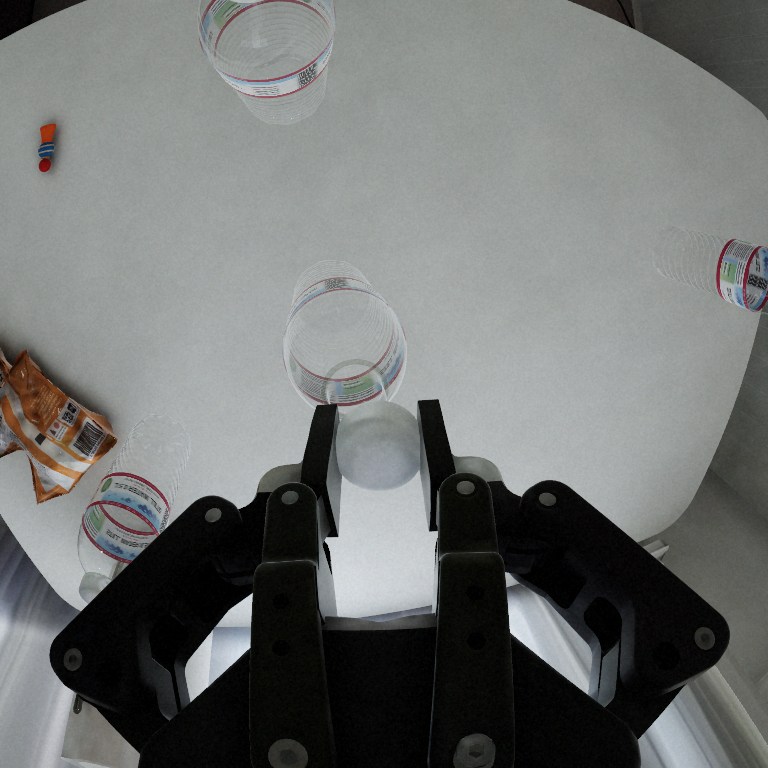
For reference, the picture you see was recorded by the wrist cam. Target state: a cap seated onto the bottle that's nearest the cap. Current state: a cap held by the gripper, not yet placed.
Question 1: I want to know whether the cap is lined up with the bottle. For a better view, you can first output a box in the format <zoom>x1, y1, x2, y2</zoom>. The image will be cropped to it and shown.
<zoom>300, 340, 460, 500</zoom>
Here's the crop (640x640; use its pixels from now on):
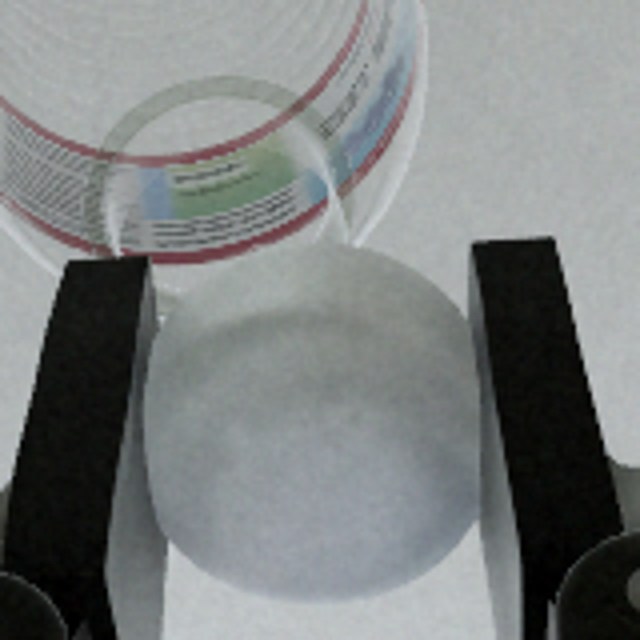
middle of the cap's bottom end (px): x=315, y=397
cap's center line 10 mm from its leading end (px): x=315, y=460
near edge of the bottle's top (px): x=203, y=151
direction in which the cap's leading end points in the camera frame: [-0.01, -0.36, 0.93]
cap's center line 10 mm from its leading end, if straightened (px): x=338, y=468
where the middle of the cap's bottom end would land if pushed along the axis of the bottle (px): x=269, y=250

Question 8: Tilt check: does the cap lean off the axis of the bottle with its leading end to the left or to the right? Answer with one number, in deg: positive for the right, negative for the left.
9

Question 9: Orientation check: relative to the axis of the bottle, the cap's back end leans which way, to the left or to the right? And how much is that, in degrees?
left, 9°

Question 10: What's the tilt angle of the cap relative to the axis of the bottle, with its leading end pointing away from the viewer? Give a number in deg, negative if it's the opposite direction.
7

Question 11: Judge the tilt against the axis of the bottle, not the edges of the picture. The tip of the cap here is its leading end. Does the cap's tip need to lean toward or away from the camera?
It needs to lean toward the camera.
